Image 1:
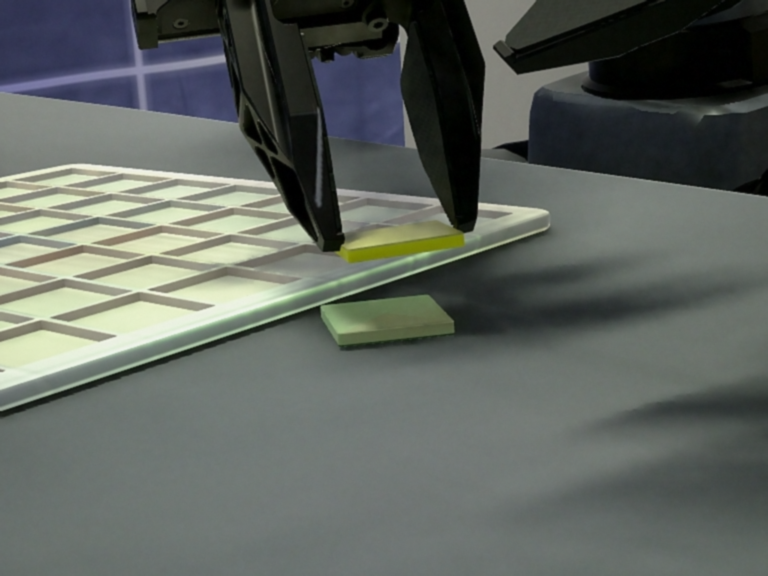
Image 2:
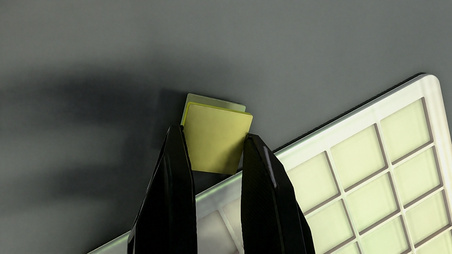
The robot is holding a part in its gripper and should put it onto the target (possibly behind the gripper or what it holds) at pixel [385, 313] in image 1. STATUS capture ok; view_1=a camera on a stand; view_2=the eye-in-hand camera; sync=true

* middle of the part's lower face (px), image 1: x=395, y=247
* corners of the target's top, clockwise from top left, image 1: x=319, y=305, x=429, y=294, x=455, y=321, x=337, y=333
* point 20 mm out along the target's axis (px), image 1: x=380, y=228
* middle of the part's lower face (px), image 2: x=211, y=138
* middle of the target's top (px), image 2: x=211, y=129
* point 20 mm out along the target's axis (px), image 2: x=223, y=142
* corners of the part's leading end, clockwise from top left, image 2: x=187, y=101, x=250, y=113, x=233, y=172, x=172, y=164
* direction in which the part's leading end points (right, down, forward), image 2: [-0.30, -0.33, 0.89]
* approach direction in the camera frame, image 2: [-0.28, -0.25, 0.93]
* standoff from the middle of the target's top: 15.1 mm
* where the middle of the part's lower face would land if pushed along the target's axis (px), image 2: x=203, y=129
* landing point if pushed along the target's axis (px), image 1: x=399, y=311
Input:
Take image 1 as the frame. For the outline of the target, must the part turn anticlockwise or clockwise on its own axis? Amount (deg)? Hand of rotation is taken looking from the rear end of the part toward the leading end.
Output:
0°
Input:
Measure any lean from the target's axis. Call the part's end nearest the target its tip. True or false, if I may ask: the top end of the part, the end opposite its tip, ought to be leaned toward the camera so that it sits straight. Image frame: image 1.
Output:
True
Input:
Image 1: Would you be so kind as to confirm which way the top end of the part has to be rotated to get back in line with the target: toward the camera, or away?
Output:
Toward
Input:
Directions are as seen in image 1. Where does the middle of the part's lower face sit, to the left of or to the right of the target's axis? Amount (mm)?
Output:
3.3 mm right
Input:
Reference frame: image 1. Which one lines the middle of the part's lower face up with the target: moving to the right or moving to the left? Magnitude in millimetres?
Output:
3.3 mm left
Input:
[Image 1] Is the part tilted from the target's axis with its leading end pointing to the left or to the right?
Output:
right
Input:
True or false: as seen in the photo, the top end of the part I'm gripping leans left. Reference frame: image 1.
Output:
True
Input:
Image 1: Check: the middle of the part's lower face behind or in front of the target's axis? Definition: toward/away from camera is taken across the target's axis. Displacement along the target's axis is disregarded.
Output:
behind
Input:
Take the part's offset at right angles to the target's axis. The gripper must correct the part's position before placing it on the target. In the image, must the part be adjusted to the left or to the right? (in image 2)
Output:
To the right
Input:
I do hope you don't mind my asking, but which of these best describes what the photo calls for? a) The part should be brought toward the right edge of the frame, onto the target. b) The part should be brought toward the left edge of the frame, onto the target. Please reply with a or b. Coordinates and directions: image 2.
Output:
a
